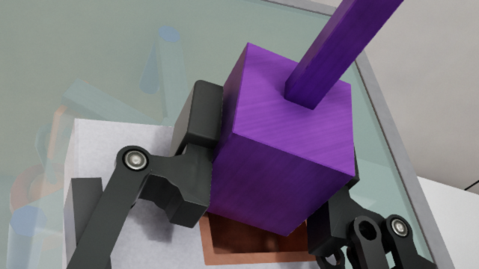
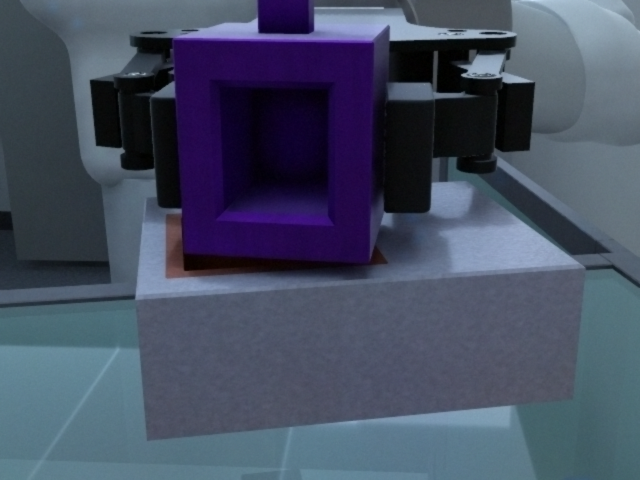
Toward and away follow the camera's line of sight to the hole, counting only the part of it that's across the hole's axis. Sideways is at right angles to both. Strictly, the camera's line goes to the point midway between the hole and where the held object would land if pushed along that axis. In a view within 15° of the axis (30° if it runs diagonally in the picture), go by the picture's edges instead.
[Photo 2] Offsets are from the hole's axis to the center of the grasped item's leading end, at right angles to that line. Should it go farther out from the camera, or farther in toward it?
Farther out from the camera, 6.1 mm.

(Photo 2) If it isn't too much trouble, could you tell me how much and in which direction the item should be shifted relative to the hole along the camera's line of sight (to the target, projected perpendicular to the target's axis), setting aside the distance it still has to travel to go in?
6.1 mm away from the camera

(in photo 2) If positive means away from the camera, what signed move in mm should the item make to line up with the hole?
+6.1 mm

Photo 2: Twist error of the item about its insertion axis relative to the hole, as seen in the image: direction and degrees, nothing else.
clockwise 19°

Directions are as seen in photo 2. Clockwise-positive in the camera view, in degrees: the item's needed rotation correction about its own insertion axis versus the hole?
-19°

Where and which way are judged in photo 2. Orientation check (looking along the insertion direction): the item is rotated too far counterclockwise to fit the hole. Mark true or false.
False

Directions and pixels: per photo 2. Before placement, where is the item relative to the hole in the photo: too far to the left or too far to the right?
It's too far to the right.

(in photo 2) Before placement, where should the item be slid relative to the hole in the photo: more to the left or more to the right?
It should be slid more to the left.

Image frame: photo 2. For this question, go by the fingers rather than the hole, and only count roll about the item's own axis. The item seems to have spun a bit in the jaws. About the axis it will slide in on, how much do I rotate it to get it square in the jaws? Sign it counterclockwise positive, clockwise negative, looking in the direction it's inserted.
5°

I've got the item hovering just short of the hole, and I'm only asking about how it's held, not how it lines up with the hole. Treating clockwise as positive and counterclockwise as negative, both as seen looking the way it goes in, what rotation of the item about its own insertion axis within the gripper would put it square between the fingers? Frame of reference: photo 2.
-5°

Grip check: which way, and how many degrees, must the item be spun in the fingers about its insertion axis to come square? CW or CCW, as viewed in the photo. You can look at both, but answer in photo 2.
CCW 5°
